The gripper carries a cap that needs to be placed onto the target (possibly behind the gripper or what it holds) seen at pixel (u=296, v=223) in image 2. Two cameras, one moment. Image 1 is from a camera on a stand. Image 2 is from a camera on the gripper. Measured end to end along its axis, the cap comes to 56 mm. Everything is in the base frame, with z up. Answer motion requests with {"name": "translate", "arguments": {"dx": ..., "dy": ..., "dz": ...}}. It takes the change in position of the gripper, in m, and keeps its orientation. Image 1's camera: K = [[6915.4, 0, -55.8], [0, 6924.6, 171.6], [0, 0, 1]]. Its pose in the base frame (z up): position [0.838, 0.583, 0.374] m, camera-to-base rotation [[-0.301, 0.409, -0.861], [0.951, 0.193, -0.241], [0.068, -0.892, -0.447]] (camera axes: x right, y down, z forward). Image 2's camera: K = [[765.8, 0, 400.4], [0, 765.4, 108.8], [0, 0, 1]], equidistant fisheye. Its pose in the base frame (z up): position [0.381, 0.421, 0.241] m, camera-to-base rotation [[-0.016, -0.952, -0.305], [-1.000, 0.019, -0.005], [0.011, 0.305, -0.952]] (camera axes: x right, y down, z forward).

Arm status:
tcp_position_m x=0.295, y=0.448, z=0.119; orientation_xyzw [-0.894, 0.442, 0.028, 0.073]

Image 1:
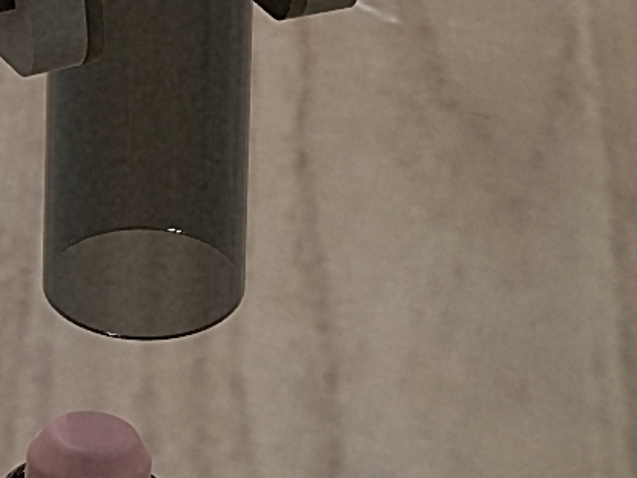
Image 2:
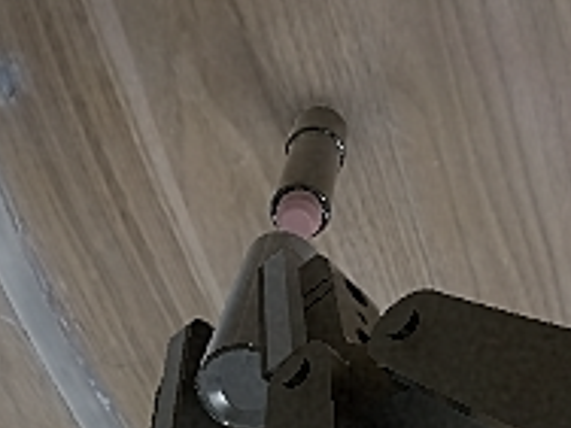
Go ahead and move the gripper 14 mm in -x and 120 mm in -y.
{"name": "translate", "arguments": {"dx": -0.014, "dy": -0.120, "dz": 0.000}}
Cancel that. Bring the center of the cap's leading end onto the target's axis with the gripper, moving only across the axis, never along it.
{"name": "translate", "arguments": {"dx": 0.005, "dy": -0.002, "dz": 0.000}}
